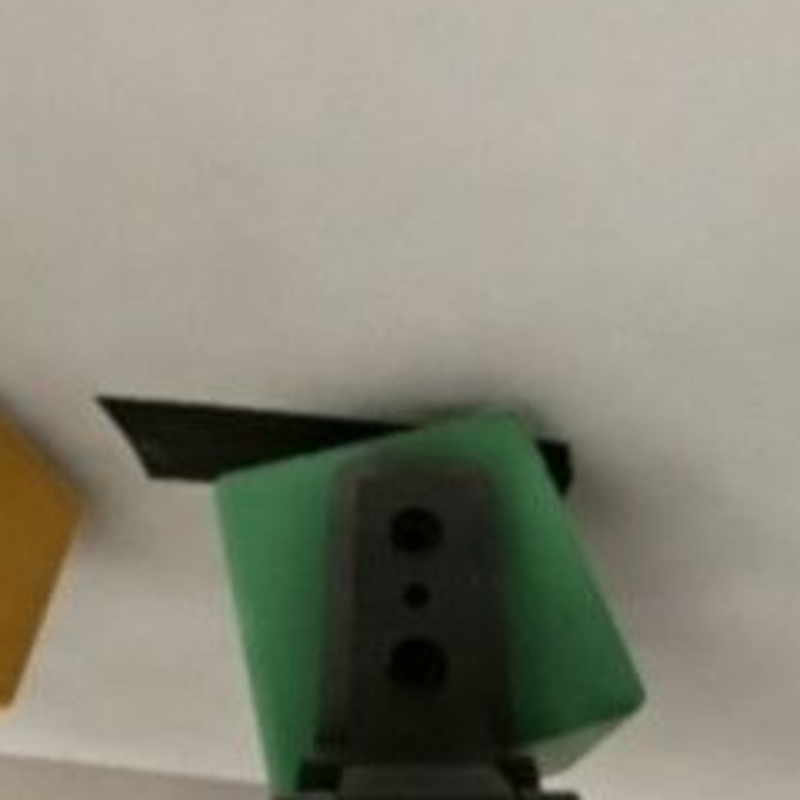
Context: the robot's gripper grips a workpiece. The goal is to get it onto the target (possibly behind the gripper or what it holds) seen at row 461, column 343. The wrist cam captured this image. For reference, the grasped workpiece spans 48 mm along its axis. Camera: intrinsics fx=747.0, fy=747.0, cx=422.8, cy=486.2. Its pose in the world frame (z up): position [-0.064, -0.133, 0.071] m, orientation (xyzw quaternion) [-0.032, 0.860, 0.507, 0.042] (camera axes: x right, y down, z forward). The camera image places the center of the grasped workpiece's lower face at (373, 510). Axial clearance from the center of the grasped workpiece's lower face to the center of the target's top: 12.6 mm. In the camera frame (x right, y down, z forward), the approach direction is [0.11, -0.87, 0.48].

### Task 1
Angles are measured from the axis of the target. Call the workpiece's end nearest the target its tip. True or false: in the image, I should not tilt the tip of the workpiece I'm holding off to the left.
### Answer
True

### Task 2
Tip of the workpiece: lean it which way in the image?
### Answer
Right

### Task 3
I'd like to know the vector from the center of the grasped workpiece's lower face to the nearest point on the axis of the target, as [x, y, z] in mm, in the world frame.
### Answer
[7.7, 5.8, 0.0]

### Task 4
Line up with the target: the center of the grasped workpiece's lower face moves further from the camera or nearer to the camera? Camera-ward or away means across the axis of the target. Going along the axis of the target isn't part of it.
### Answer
Further

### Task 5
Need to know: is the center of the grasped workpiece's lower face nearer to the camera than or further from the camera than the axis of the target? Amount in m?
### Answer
0.0068 m nearer

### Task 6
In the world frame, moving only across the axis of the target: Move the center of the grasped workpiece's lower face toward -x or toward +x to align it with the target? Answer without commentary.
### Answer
+x

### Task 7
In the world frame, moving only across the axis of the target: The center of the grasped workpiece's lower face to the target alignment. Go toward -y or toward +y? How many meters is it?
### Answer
0.0058 m +y

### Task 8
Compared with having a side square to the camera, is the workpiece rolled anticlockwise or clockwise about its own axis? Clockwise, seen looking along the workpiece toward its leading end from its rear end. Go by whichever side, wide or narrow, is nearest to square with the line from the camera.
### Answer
Clockwise

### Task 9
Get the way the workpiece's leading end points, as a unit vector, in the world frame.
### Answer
[0.39, 0.01, -0.92]

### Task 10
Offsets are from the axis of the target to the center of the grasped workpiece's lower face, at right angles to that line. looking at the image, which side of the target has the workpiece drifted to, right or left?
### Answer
right

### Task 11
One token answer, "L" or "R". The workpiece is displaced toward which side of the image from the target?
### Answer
R

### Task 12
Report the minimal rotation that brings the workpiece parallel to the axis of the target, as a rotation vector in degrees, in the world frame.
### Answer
[-1, 23, 0]

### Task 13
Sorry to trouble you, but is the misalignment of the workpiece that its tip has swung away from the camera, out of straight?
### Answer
Yes

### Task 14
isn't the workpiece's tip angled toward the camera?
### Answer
no

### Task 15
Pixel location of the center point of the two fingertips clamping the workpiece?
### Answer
(407, 577)

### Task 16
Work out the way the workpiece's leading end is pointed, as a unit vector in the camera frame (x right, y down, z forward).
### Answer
[-0.29, -0.83, 0.47]

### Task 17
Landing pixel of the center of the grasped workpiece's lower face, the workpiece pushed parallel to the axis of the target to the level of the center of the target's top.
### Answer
(382, 449)

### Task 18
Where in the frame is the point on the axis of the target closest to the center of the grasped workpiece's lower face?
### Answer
(332, 521)
